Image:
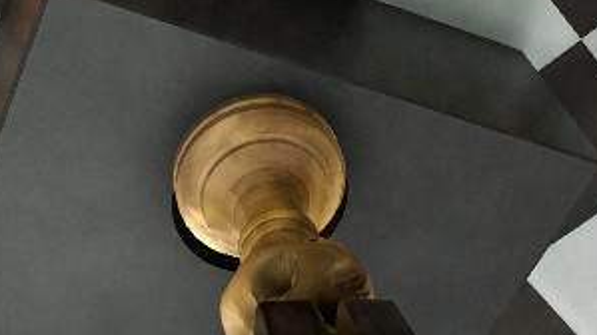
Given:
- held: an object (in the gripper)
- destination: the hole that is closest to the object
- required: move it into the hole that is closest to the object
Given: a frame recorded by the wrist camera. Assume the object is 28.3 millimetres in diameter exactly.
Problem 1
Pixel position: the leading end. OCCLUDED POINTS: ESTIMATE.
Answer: [255, 167]
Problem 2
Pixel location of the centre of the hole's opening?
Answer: [259, 200]
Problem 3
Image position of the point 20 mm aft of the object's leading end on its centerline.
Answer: [273, 227]
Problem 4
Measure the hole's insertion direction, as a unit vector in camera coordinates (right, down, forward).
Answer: [-0.04, -0.59, 0.80]
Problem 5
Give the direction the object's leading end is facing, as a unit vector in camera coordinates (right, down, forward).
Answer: [-0.03, -0.57, 0.82]
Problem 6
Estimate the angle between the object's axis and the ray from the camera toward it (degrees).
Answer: 29.4
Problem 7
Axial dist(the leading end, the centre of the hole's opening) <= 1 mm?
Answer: Yes
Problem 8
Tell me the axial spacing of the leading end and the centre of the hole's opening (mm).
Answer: 1
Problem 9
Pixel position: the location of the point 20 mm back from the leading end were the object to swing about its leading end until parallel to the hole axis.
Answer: [274, 230]
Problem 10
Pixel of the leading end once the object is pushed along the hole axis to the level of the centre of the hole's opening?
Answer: [254, 165]
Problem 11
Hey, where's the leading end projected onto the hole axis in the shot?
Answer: [260, 202]
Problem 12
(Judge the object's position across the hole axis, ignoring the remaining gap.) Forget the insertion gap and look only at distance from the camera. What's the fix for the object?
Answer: Move it away from the camera.
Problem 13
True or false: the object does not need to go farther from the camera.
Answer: False
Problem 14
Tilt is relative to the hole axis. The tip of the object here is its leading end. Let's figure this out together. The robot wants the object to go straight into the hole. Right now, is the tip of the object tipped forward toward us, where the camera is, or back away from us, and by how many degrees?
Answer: Back away from us, 1.8 degrees.
